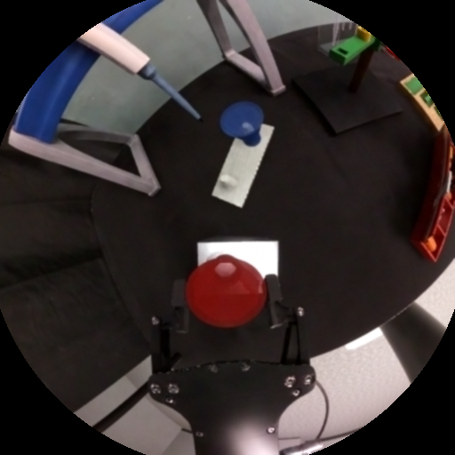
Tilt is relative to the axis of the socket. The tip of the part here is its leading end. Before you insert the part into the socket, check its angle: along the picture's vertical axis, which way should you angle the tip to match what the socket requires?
Down
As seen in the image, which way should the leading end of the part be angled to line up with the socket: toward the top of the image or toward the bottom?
bottom
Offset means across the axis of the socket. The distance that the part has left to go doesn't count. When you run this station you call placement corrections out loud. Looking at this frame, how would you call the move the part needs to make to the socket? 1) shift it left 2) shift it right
1
